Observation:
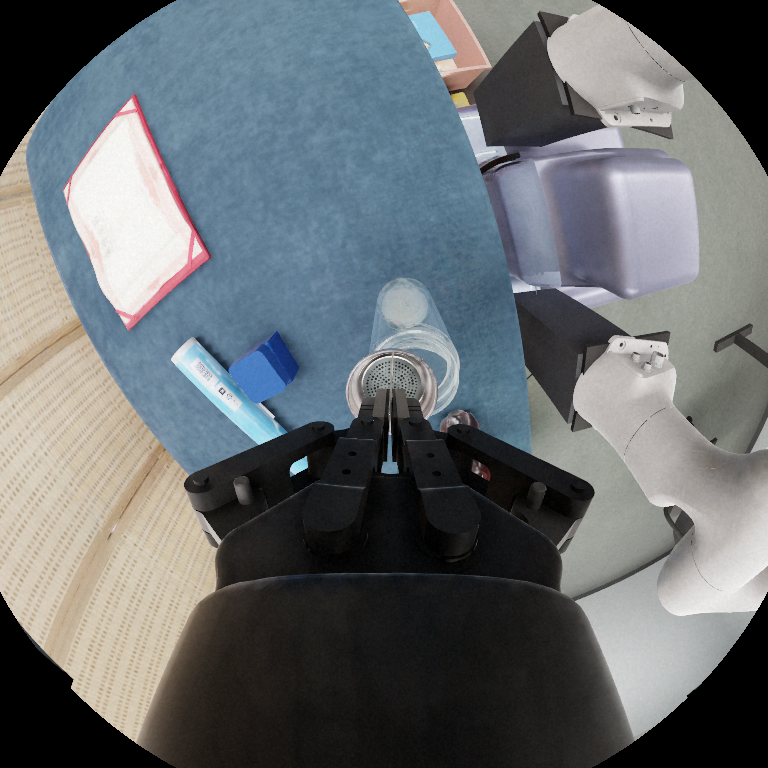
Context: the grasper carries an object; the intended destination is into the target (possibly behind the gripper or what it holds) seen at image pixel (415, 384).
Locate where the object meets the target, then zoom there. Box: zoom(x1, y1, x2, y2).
zoom(260, 250, 480, 470)
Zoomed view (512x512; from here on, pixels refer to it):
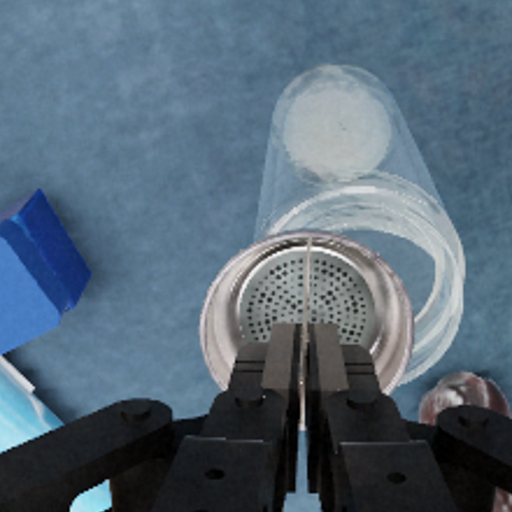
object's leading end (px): (306, 315)
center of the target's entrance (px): (362, 313)
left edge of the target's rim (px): (270, 321)
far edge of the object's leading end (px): (314, 390)
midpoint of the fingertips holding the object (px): (303, 374)
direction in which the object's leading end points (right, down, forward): [0.01, -0.34, 0.94]
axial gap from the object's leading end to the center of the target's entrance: 15.7 mm
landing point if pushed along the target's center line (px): (306, 285)
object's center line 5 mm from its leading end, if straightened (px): (306, 325)

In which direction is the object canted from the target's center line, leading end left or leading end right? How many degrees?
left, 1°

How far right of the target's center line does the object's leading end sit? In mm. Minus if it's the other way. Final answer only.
-15.0

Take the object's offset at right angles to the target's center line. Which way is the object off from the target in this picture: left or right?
left

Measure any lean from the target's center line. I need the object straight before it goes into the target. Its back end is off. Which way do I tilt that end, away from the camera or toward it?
Away from the camera.

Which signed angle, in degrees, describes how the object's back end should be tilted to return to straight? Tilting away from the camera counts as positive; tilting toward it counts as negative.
+12°

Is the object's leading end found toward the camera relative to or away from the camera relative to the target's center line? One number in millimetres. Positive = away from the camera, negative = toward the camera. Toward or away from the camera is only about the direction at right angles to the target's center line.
-10.9
